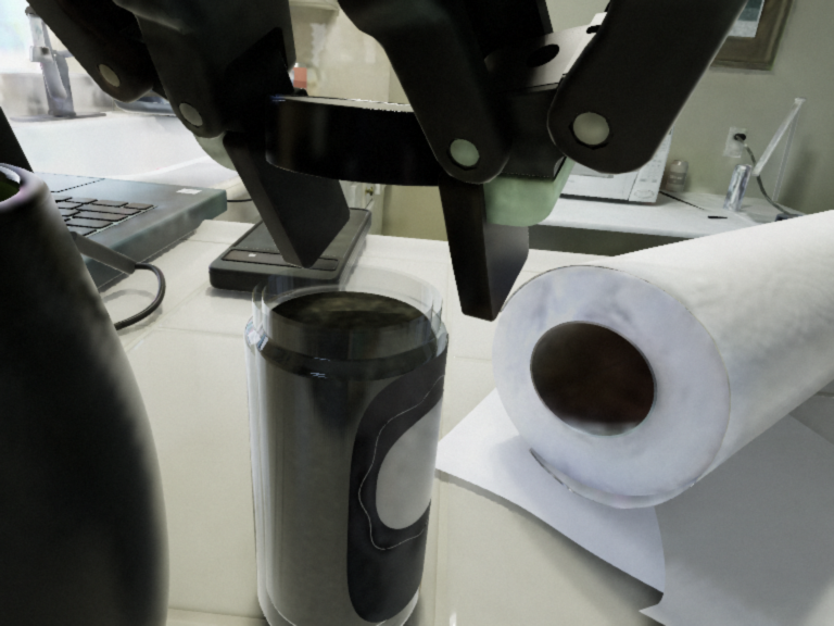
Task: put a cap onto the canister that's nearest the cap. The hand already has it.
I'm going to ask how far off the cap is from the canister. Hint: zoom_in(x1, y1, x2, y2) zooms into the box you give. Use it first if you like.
zoom_in(110, 0, 540, 430)
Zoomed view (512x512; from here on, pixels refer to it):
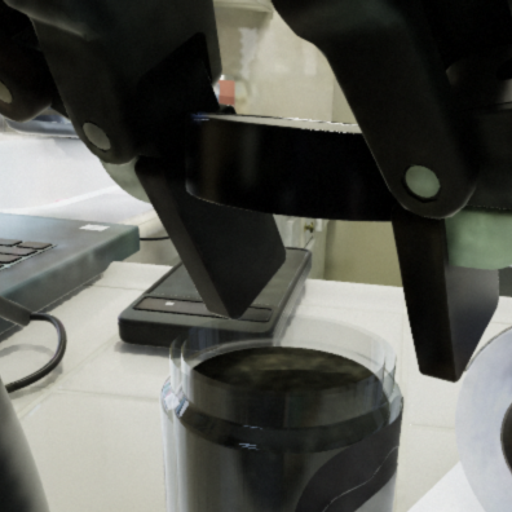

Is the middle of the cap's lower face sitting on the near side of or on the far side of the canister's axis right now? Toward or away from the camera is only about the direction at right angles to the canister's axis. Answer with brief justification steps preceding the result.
Lower end at (321, 197), canister at (284, 376)
Gap along the axis ≈ 30.9 mm
Pushed straight on, it lands at (313, 363)
Its miss has a component of 13.9 px to the far side
Scale that way ≈ 2.13 px/mm
Offset = 13.9 / 2.13 = 6.5 mm
Answer: Far side
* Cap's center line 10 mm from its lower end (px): (325, 135)
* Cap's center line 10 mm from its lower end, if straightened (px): (324, 135)
